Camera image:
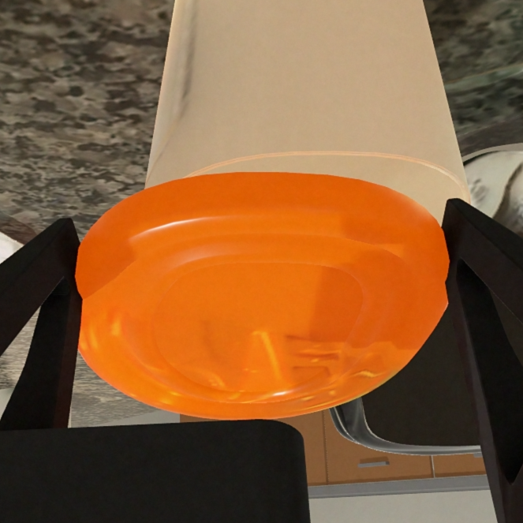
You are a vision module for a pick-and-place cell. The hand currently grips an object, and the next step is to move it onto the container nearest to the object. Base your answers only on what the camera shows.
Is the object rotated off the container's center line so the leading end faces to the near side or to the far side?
Far side
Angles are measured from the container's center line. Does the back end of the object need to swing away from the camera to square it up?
Yes
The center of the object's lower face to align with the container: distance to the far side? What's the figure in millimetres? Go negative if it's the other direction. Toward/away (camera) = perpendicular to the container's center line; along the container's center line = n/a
-0.9
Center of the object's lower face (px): (251,317)
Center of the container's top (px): (292,256)
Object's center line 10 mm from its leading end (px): (252,348)
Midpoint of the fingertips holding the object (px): (259,228)
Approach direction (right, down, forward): [-0.03, -0.94, 0.33]
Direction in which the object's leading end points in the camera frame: [-0.03, -0.87, 0.50]
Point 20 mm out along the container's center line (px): (295,321)
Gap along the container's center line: 17.9 mm
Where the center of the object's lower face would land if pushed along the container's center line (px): (249,259)
